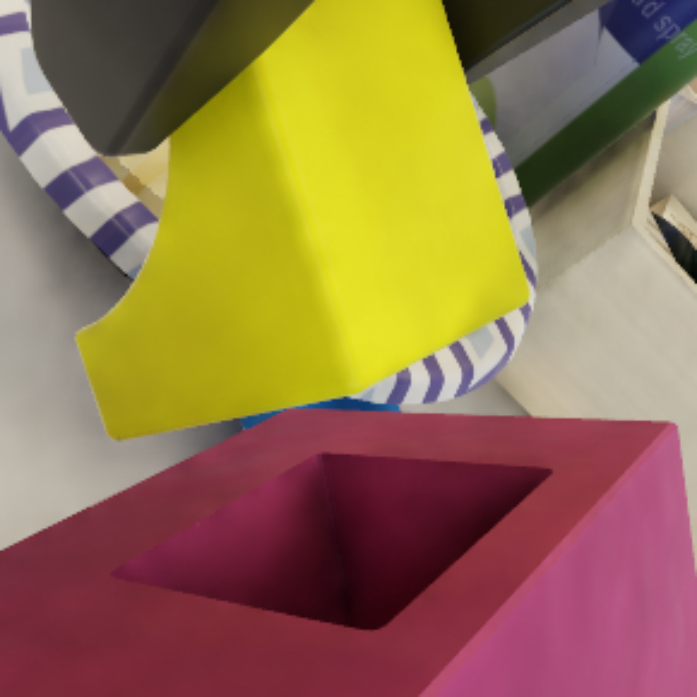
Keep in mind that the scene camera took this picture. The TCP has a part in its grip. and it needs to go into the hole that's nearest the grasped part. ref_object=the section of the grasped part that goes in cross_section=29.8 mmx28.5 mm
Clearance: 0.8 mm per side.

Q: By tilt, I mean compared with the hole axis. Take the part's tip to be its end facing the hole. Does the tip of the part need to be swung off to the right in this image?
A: No.
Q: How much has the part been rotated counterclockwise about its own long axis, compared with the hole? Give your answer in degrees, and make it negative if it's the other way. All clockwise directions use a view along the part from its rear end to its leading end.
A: 1
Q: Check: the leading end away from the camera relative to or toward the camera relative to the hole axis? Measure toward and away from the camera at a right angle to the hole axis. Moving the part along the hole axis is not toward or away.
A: toward
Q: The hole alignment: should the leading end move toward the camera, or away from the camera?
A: away
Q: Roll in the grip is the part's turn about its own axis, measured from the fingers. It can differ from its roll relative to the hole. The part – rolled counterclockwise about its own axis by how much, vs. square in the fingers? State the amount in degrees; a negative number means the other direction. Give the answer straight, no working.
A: 1
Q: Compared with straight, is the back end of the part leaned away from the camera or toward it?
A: Away from the camera
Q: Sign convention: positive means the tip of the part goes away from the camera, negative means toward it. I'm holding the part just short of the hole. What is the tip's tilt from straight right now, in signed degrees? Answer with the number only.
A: -6
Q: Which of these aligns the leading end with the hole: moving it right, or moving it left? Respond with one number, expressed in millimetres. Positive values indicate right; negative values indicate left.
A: -1.5
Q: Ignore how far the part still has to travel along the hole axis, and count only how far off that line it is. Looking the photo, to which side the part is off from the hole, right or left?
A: Right
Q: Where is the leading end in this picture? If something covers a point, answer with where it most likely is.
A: (331, 370)
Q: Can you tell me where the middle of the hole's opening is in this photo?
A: (341, 519)
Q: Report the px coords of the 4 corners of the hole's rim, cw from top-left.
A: (104, 575), (319, 451), (557, 468), (377, 633)
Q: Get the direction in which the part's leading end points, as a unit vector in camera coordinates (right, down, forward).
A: [0.30, 0.95, 0.03]
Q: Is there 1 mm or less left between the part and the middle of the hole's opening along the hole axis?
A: no
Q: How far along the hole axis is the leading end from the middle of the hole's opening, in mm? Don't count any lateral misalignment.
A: 14.4 mm
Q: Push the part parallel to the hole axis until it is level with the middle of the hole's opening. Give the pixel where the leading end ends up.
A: (357, 521)
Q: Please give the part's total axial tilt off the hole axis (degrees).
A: 10 degrees
